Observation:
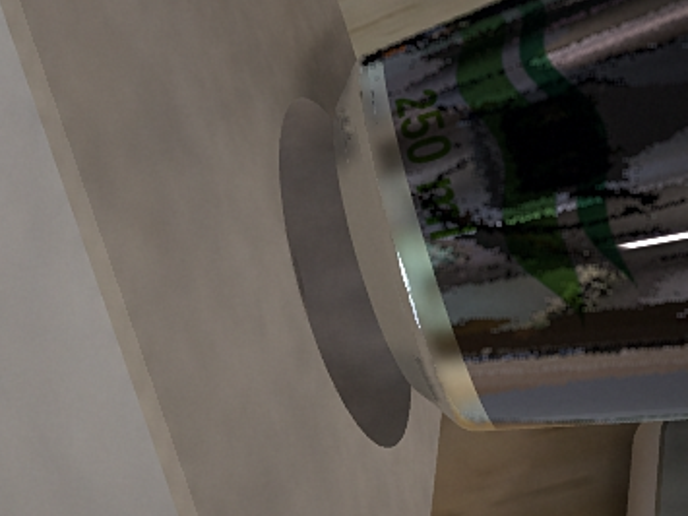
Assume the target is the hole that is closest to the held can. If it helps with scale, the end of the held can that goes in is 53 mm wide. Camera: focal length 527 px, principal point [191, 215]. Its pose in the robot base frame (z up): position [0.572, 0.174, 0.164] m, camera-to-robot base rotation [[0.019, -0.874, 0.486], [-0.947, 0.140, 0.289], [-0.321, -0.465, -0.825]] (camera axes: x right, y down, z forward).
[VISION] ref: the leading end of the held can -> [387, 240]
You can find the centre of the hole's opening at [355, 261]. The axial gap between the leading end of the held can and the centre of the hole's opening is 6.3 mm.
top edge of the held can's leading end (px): [346, 94]
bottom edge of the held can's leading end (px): [431, 398]
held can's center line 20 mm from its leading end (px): [544, 203]
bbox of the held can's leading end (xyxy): [328, 91, 434, 404]
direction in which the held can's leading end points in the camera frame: [-0.84, 0.26, 0.48]
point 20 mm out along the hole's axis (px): [495, 230]
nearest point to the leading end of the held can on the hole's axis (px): [396, 252]
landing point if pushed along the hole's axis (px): [345, 249]

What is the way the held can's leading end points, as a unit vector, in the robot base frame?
[-0.01, 0.97, -0.25]

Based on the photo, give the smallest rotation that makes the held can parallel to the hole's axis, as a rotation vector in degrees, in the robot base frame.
[-1, 0, -1]

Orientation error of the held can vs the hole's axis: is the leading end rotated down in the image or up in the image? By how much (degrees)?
0°

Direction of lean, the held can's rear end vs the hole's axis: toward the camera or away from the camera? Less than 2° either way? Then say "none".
none

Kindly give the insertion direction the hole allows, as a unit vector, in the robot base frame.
[0.00, 0.96, -0.27]

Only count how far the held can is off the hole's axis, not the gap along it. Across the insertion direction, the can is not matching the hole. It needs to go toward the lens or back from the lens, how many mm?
Back from the lens, 4.1 mm.

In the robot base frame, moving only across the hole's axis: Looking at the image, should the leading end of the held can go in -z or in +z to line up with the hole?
-z
